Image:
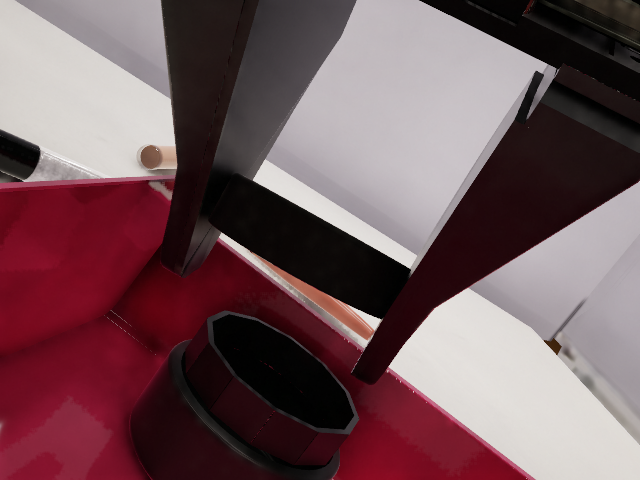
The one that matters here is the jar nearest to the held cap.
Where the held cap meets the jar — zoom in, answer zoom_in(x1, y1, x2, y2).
zoom_in(40, 90, 420, 470)
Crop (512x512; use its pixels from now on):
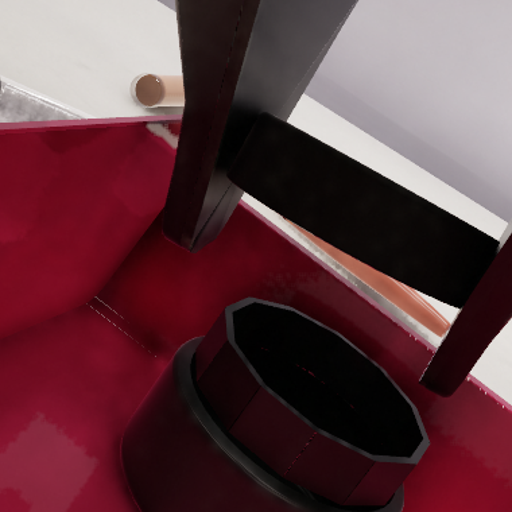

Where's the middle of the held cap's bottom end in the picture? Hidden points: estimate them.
[346, 243]

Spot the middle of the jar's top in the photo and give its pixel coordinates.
[328, 376]

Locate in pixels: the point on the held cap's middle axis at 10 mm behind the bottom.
[375, 192]

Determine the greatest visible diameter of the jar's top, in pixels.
245

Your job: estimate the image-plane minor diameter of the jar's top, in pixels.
91

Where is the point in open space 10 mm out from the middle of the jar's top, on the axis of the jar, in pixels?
[362, 330]

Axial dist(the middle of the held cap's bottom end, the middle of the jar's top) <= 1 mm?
no

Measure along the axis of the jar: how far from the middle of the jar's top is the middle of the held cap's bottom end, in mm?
18.2 mm

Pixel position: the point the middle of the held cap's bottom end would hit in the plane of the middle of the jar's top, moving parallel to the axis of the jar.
[288, 324]

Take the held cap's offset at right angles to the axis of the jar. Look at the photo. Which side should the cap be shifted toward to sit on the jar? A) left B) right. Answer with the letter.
B

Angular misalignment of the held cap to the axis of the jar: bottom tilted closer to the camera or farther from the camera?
closer

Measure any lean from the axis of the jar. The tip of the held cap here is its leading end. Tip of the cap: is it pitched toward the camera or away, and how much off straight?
Toward, 11°

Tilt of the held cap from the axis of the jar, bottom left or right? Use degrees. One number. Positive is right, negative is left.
7

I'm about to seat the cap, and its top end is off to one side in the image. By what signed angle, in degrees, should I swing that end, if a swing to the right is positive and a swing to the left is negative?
7°

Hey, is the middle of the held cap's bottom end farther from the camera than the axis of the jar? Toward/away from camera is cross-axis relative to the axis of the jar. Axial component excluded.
yes
